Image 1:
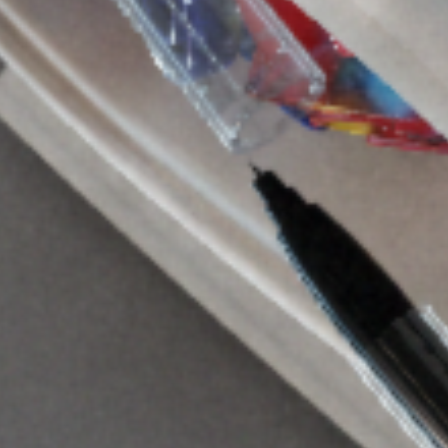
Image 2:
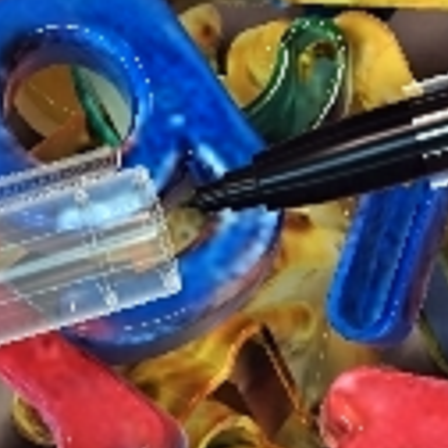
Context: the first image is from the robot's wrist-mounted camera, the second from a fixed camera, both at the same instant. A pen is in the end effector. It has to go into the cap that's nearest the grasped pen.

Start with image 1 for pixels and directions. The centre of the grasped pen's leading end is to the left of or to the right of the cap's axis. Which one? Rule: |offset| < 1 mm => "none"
left
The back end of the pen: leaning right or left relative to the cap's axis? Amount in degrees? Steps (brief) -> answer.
Leading end at (248, 161)
20 mm back along its center line: (392, 338)
If it were straight, that would be at (390, 339)
The difference has a component of 2.2 px right
At about 12.13 px/mm, that's 2.2 / 12.13 = 0.2 mm
Its back end leans asin(0.2 / 20) = 1° that way, so its leading end points left
So: right, 1°
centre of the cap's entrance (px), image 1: (278, 114)
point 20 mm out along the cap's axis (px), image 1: (419, 290)
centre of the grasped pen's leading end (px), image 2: (173, 208)
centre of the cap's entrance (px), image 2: (162, 228)
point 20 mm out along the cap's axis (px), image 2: (405, 154)
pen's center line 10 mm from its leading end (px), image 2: (297, 172)
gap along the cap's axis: 1.6 mm
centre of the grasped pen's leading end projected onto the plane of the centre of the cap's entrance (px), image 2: (154, 214)
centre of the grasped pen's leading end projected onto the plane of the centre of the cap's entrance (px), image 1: (238, 147)
